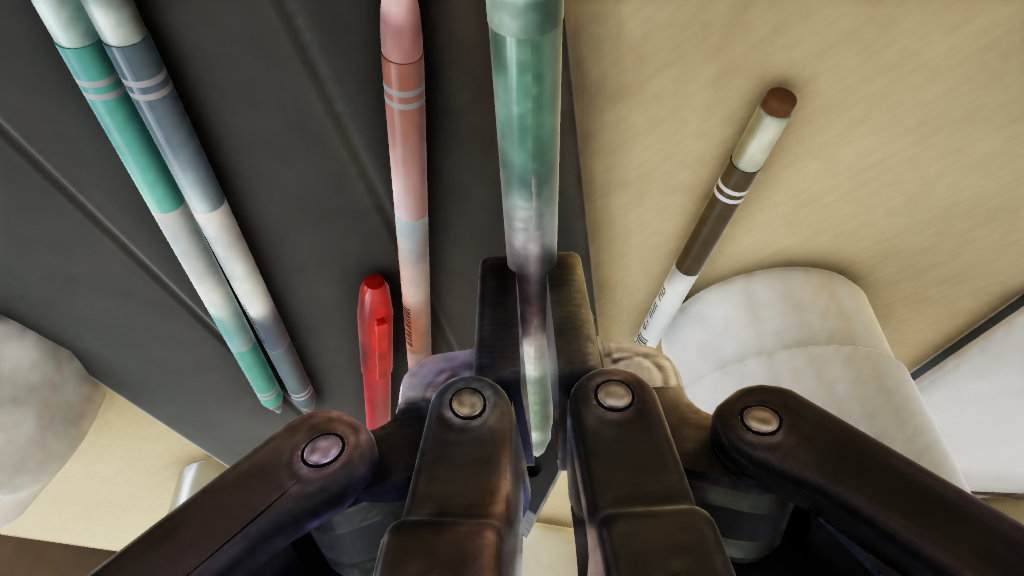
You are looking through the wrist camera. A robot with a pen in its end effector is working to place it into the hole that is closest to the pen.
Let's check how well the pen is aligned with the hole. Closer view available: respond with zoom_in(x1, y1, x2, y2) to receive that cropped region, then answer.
zoom_in(480, 410, 590, 520)
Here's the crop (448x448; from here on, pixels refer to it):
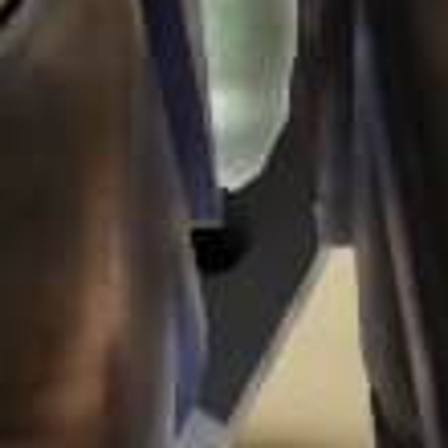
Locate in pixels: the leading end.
(232, 181)
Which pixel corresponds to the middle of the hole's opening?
(206, 227)
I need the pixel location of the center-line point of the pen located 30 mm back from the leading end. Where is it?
(228, 21)
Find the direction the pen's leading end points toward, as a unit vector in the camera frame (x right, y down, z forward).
[0.04, 0.59, 0.81]
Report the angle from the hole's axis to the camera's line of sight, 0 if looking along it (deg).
21°
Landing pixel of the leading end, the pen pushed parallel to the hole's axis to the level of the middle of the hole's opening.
(208, 258)
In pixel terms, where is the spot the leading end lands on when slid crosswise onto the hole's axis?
(229, 148)
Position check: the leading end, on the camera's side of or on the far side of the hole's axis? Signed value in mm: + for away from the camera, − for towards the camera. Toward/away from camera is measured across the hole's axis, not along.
-2.5
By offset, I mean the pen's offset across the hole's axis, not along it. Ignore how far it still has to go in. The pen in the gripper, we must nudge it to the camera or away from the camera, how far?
Away from the camera, 2.5 mm.
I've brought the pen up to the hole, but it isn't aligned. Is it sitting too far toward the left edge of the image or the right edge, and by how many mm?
The right edge, 1.0 mm
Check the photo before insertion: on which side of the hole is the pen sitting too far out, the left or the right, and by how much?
The right, 1.0 mm
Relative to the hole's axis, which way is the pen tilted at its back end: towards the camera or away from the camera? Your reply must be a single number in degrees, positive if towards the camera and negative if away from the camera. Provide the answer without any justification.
3
